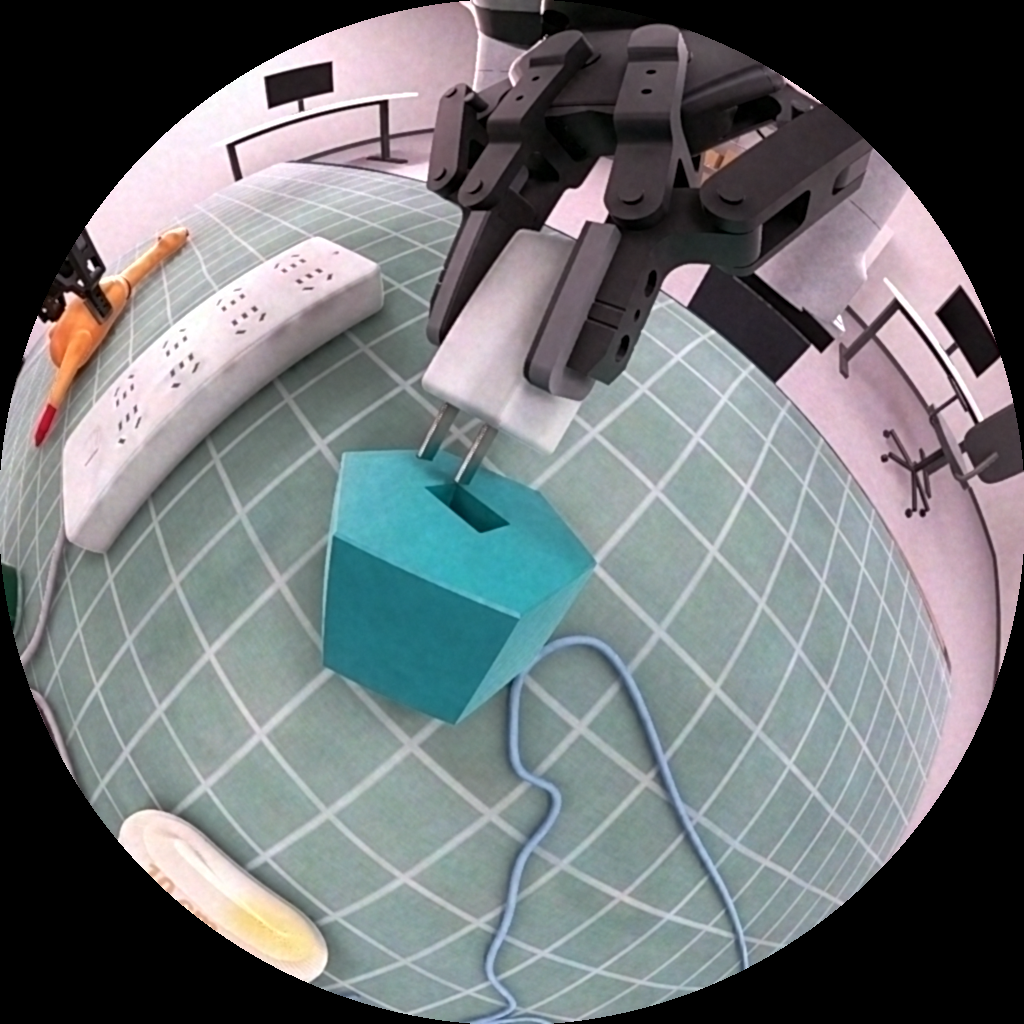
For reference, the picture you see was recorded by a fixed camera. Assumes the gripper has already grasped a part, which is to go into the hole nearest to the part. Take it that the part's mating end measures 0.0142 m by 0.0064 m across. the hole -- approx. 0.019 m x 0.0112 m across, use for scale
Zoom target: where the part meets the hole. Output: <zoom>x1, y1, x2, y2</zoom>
<zoom>310, 230, 640, 560</zoom>
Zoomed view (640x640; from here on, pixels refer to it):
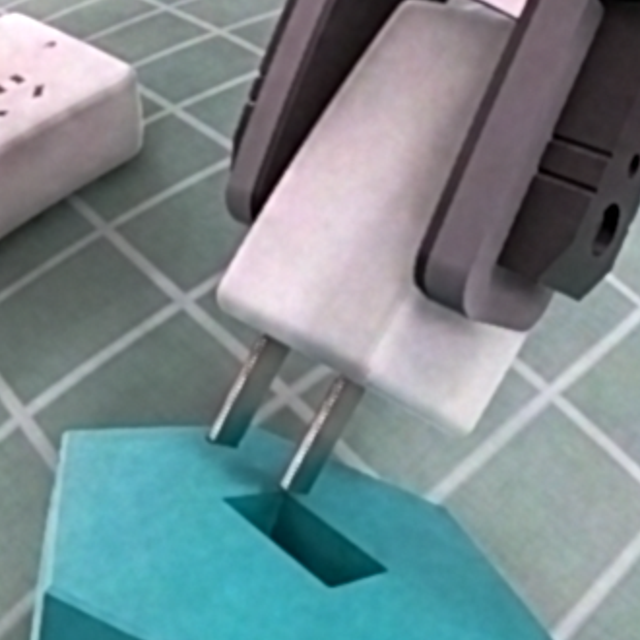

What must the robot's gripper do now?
Swing the part's back end 8° left and 12° towards the camera, pivoting on its leading end. Twist it 8° clockwise, as seen from its back end. Move the part 8 mm right and 9 mm towards the camera. Then guide it straight in.

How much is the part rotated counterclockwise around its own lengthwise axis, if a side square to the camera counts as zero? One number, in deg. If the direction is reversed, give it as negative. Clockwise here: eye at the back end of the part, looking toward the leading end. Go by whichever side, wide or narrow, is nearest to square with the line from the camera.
-31

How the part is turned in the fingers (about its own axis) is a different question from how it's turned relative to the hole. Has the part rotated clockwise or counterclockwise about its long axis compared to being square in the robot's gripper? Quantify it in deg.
7° counterclockwise

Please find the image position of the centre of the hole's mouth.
[304, 534]

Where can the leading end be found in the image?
[255, 467]

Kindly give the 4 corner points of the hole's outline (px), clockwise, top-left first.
[219, 498], [283, 490], [390, 570], [329, 588]

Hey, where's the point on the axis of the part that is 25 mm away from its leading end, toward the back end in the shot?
[350, 294]

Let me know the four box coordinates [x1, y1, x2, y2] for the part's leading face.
[203, 438, 308, 496]

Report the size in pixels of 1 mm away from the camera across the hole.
3.7

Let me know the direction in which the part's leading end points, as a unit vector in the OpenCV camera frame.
[-0.49, 0.85, 0.18]

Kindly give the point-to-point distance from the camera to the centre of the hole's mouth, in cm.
8.1 cm

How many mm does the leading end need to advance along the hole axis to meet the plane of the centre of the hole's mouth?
2 mm

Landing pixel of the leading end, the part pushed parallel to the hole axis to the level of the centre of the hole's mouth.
[250, 482]

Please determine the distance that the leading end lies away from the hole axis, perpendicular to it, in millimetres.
12
